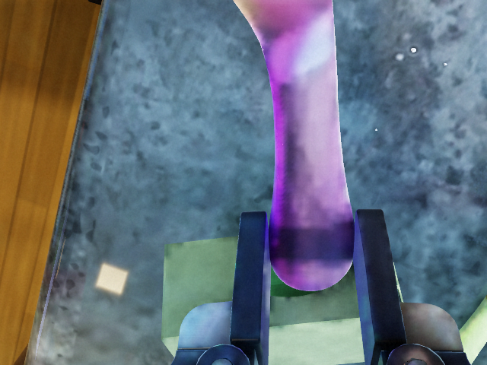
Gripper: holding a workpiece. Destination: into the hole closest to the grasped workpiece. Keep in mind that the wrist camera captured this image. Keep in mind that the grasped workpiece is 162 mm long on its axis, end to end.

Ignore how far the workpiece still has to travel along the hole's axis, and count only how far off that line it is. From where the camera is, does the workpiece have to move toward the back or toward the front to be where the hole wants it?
back

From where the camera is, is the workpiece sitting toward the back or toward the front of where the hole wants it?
front

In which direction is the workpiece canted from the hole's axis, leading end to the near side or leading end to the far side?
Near side

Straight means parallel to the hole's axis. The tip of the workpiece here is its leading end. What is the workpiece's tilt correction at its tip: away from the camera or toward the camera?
The tip needs 6° away from the camera.

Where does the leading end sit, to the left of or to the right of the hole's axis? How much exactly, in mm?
6 mm right

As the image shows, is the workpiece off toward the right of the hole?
Yes

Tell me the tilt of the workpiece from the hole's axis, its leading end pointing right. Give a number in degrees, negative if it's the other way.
0
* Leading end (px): x=315, y=280
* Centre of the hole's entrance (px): x=296, y=276
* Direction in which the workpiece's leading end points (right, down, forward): [0.13, 0.66, 0.74]
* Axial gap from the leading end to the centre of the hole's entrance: 6 mm
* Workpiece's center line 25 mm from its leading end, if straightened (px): x=312, y=239
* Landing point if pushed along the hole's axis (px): x=315, y=288
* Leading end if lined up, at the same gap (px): x=295, y=268
